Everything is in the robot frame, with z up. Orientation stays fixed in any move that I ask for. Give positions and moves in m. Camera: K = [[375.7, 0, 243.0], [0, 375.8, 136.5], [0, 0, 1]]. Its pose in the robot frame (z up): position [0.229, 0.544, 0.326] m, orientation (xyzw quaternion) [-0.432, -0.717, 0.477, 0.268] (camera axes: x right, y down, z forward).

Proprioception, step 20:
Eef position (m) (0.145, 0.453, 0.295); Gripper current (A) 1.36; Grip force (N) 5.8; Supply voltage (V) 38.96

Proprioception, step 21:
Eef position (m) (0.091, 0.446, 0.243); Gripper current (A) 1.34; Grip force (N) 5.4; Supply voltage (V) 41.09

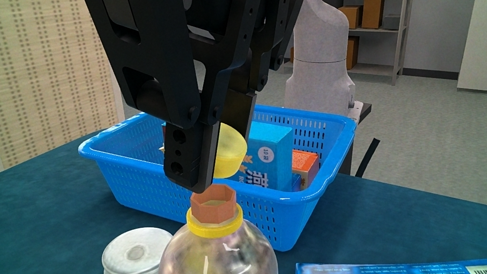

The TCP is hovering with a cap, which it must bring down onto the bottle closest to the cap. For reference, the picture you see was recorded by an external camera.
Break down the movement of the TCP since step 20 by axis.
(-0.054, -0.007, -0.052)
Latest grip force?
5.4 N
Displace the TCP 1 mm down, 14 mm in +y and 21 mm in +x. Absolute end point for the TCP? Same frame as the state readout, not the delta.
(0.112, 0.460, 0.242)
